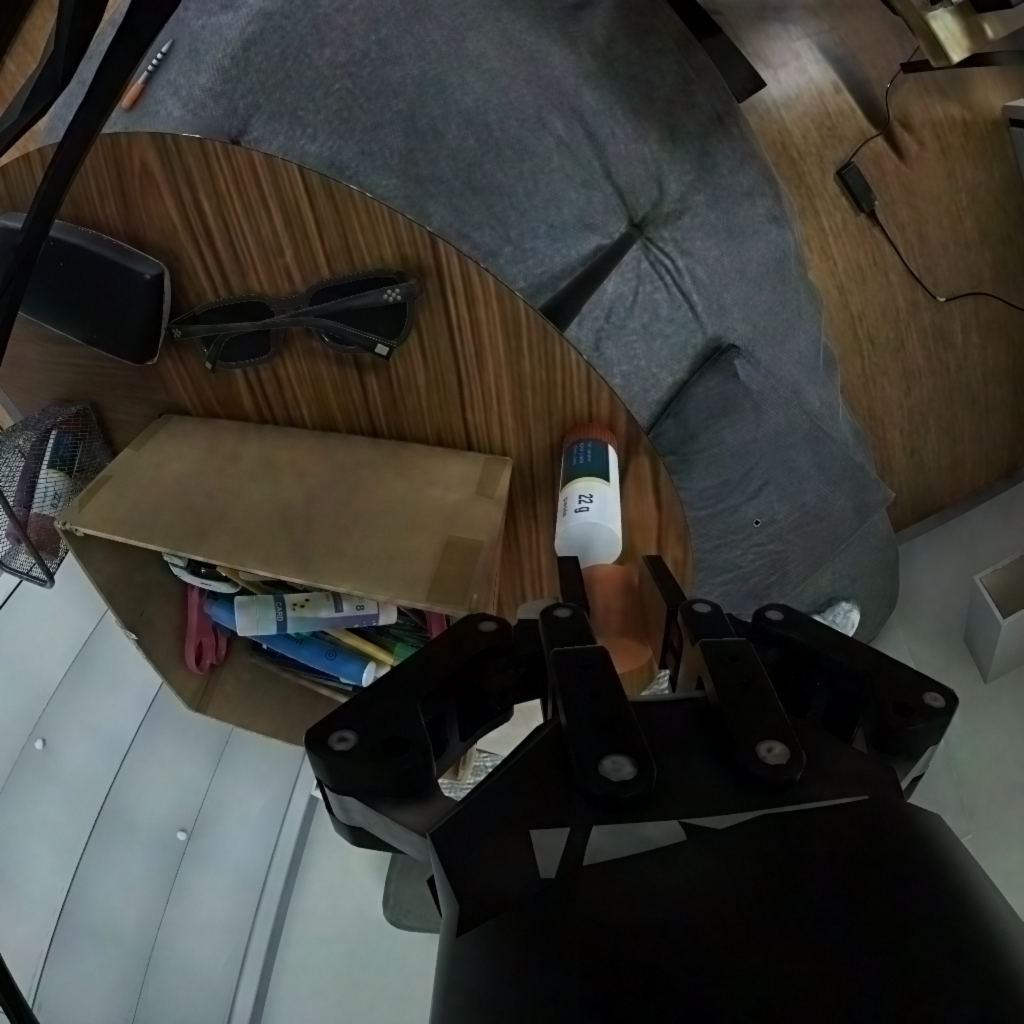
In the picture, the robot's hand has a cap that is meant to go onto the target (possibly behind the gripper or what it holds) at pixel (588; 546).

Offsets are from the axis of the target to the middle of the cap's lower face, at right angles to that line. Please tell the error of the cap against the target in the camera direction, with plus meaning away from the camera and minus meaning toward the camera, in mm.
-1.1 mm
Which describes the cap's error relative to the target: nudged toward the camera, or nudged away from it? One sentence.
It's nudged toward the camera.
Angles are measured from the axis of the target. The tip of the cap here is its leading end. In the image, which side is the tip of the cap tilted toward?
Left
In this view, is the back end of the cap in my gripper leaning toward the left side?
No
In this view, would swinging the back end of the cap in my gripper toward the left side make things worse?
No
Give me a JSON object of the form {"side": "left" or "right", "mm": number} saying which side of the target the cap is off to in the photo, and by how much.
{"side": "right", "mm": 5.3}
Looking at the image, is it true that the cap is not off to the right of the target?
No
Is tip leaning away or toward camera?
toward
